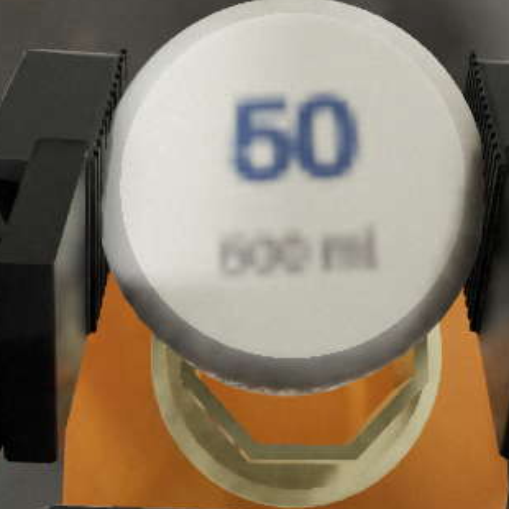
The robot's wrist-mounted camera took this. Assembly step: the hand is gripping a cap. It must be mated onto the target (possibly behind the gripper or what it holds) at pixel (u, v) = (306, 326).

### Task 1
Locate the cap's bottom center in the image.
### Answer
(290, 216)

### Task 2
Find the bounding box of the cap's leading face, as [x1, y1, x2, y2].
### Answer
[121, 55, 457, 395]

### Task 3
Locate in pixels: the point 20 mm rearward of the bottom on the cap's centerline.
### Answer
(294, 178)

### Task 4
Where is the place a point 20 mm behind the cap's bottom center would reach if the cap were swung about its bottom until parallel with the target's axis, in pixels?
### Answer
(300, 165)

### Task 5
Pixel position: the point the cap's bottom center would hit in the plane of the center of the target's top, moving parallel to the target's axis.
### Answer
(286, 237)

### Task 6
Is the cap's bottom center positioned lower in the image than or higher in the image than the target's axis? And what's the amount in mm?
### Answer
higher, 8.9 mm

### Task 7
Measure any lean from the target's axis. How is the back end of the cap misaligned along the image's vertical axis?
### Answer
Tilted down

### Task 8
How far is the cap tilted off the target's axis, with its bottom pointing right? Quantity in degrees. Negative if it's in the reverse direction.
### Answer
1

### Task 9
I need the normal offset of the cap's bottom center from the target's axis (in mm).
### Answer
9.1 mm
